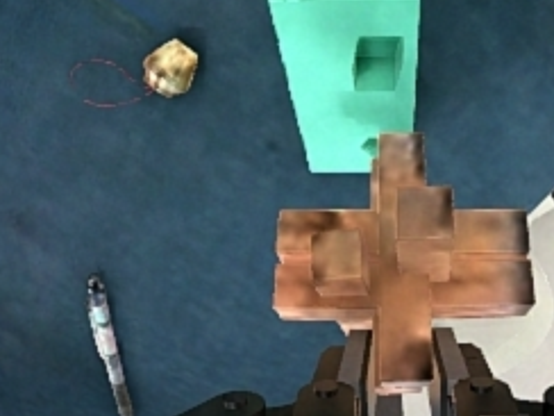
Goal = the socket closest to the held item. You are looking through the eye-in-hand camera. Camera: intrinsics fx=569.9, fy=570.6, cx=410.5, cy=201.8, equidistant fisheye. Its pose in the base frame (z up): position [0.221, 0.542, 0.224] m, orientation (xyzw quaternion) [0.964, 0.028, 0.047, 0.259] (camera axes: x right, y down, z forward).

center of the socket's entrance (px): (377, 65)
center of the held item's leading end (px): (396, 155)
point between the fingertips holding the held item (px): (401, 370)
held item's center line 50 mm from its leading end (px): (398, 308)
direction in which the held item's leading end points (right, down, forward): [-0.02, -0.90, 0.44]
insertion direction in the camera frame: [-0.02, -0.90, 0.43]
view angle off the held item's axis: 59°
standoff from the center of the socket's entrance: 29 mm
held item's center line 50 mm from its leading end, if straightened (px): (398, 308)
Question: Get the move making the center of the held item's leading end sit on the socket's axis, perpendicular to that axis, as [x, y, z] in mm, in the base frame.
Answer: [-6.9, 7.5, 5.1]
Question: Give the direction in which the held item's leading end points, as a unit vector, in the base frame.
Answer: [0.00, 0.55, -0.83]
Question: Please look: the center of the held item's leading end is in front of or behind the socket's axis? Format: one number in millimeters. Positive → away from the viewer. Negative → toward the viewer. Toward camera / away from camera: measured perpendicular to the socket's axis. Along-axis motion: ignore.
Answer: 10
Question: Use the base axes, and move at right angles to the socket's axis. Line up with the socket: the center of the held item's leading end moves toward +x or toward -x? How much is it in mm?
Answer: -x, 7 mm
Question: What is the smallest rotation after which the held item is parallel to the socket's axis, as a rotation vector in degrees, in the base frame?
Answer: [1, 0, 0]
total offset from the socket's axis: 11 mm
